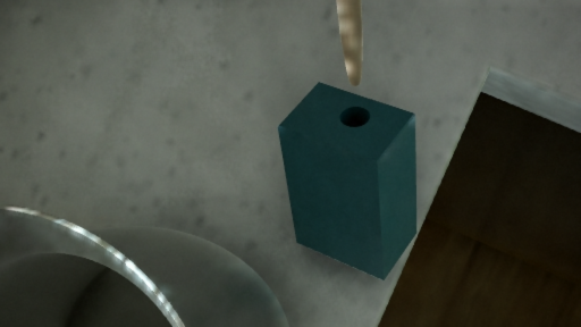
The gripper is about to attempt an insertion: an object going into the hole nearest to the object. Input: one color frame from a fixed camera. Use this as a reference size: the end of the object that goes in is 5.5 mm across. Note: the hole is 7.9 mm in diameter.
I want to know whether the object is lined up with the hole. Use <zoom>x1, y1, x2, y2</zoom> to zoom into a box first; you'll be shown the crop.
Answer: <zoom>220, 0, 470, 250</zoom>
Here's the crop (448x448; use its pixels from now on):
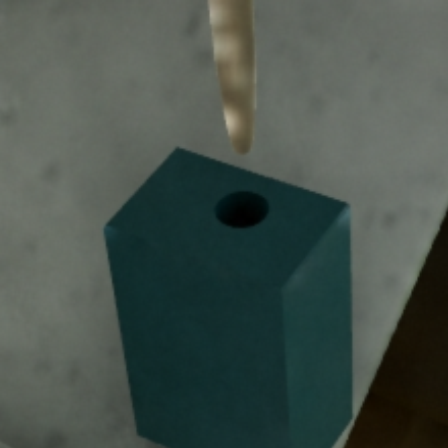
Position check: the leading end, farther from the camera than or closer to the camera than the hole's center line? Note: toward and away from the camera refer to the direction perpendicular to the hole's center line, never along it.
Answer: Closer
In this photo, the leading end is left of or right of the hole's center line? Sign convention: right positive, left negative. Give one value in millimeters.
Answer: +0.8
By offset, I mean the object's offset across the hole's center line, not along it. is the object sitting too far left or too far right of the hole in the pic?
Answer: too far right
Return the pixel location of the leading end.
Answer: (243,151)
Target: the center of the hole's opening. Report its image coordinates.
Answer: (241,209)
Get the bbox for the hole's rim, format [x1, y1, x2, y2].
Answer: [214, 191, 269, 227]
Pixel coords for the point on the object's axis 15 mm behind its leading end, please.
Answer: (235,59)
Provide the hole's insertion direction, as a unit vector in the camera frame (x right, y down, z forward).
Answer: [0.11, 0.71, 0.70]
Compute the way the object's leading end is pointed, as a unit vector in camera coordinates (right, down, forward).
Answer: [0.12, 0.72, 0.69]
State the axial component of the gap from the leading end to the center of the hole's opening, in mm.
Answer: 17.8 mm
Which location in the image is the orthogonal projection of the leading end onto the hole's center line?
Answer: (234,112)
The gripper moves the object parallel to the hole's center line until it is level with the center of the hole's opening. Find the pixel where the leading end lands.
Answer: (250,248)
